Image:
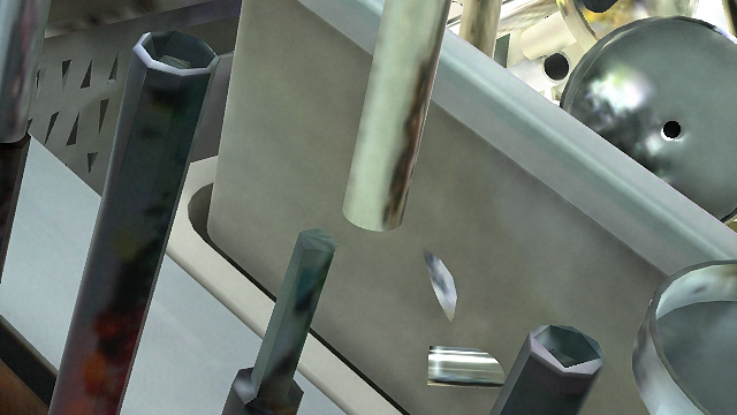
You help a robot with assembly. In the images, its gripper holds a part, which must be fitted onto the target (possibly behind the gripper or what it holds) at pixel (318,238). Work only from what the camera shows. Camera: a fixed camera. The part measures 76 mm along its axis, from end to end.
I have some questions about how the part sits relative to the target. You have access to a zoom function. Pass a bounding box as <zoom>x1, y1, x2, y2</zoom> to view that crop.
<zoom>220, 90, 480, 350</zoom>
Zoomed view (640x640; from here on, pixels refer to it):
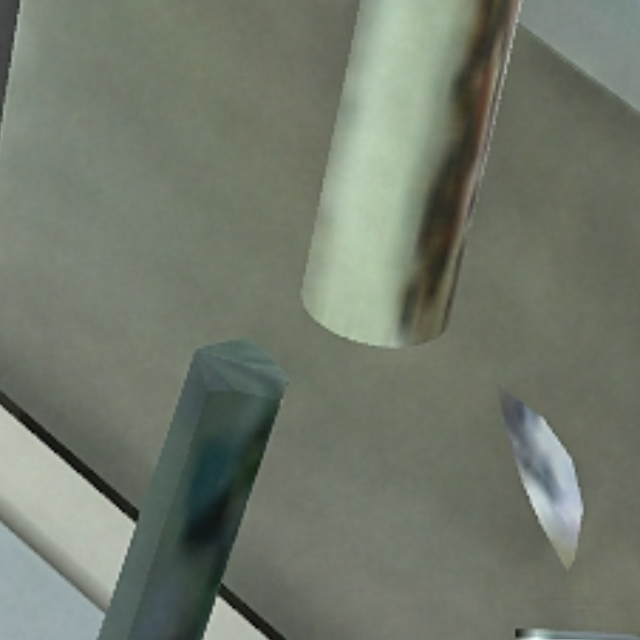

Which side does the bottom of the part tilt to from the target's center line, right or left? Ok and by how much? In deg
right, 5°

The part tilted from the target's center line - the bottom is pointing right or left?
right

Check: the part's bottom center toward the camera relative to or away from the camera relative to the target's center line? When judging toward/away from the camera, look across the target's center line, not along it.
toward

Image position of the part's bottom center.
(375, 305)

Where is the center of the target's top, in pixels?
(241, 364)

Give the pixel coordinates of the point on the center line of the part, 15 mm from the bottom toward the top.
(409, 148)

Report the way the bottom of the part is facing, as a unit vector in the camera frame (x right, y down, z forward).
[-0.18, 0.84, 0.51]

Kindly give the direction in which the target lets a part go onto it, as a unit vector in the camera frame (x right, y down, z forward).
[-0.25, 0.81, 0.53]

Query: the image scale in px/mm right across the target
12.0

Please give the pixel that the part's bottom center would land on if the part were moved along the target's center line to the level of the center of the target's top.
(343, 410)
